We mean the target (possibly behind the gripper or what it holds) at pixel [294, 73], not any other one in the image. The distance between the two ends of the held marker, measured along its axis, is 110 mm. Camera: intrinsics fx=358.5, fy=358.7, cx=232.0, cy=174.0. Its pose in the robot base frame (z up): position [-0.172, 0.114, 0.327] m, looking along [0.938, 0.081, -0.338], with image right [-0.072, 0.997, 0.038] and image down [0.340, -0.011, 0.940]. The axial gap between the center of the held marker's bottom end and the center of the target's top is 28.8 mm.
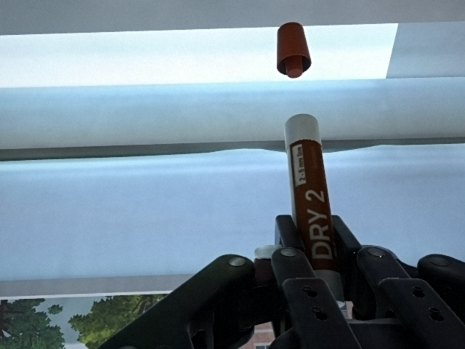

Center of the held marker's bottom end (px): (300, 124)
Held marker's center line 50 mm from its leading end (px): (311, 209)
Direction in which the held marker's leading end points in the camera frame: [0.01, -0.83, 0.55]
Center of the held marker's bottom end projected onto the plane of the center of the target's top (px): (295, 77)
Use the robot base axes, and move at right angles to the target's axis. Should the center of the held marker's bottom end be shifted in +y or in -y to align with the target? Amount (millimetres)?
-y, 1 mm
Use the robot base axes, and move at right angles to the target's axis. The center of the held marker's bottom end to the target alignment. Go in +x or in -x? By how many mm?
-x, 3 mm
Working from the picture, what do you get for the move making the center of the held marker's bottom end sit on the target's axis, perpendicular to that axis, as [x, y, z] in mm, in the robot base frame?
[-3.4, -1.2, 0.0]
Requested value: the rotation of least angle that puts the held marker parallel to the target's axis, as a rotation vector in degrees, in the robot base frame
[-4, 14, 0]
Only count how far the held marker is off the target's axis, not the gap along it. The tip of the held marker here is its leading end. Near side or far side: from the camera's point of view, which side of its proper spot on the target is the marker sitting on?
Far side
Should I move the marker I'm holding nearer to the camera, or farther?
I should move it nearer.
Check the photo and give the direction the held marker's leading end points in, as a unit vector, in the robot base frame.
[0.23, 0.07, -0.97]
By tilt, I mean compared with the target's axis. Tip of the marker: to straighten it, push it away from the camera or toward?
Toward
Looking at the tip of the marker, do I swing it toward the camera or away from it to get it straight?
Toward
